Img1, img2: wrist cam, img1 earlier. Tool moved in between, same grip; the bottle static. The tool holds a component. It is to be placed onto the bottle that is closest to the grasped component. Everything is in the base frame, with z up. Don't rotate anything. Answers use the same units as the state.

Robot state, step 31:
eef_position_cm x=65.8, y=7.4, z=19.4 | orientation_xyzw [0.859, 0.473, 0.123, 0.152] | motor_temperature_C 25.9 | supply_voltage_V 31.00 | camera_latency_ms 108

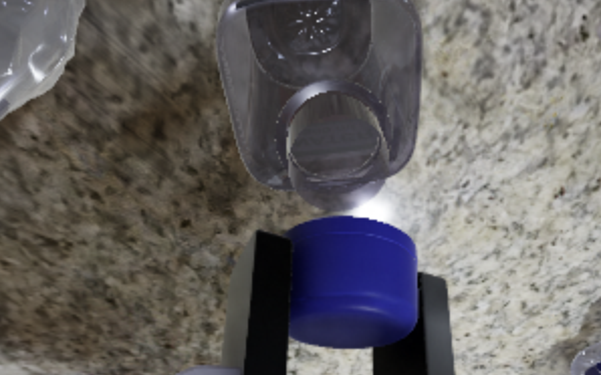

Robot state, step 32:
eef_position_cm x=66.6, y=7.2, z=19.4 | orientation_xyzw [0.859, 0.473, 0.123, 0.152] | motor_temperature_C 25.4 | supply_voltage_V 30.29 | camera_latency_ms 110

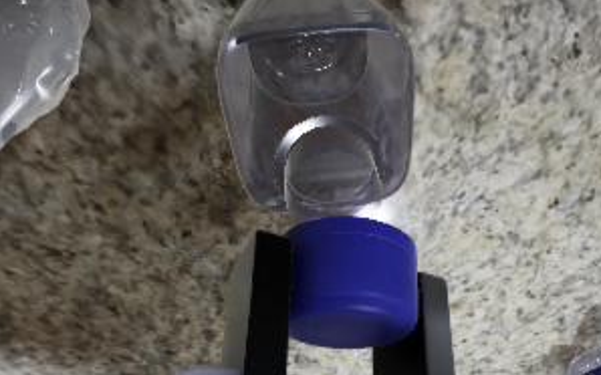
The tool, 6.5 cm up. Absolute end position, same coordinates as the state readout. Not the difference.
x=66.6, y=7.2, z=25.9
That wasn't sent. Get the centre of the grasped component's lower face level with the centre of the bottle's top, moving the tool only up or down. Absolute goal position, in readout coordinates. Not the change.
x=66.6, y=7.2, z=17.0
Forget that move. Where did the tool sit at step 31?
x=65.8, y=7.4, z=19.4
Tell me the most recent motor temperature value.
25.4 C
